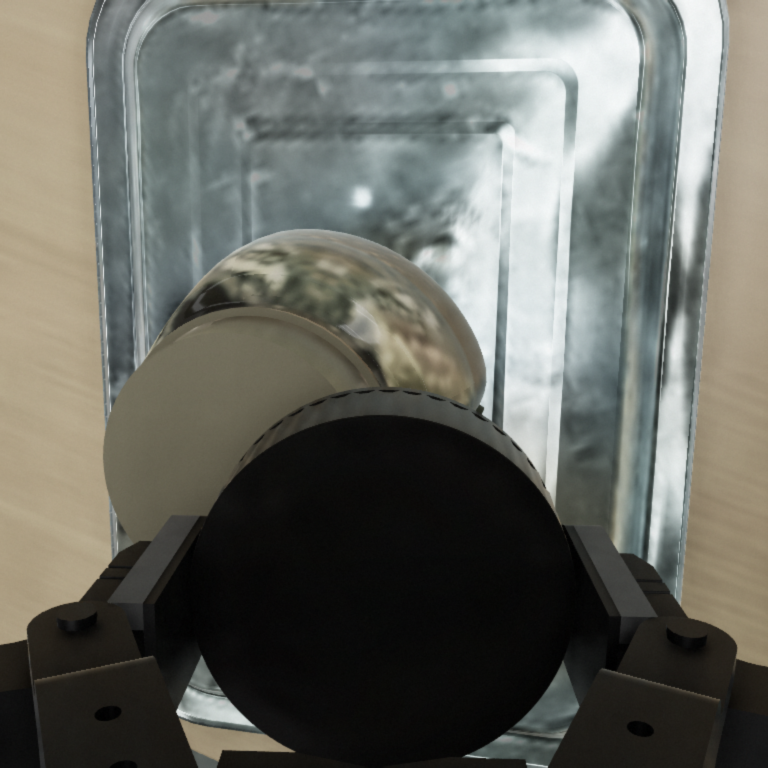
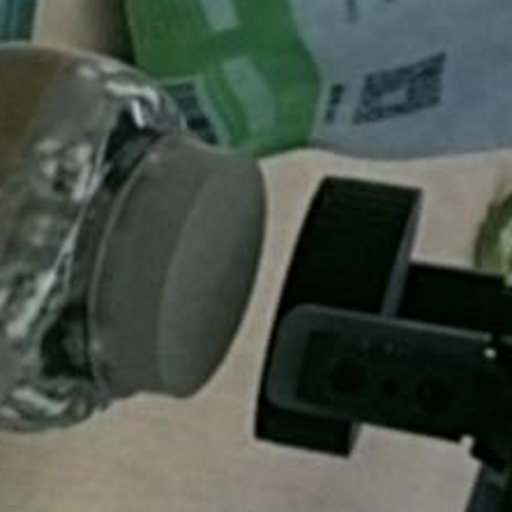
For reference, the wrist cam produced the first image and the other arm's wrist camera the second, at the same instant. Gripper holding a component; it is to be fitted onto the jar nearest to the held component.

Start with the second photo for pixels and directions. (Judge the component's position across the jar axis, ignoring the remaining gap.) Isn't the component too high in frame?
No
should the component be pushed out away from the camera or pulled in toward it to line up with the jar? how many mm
pulled in toward the camera, 34 mm
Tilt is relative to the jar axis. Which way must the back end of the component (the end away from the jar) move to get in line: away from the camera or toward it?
Toward it
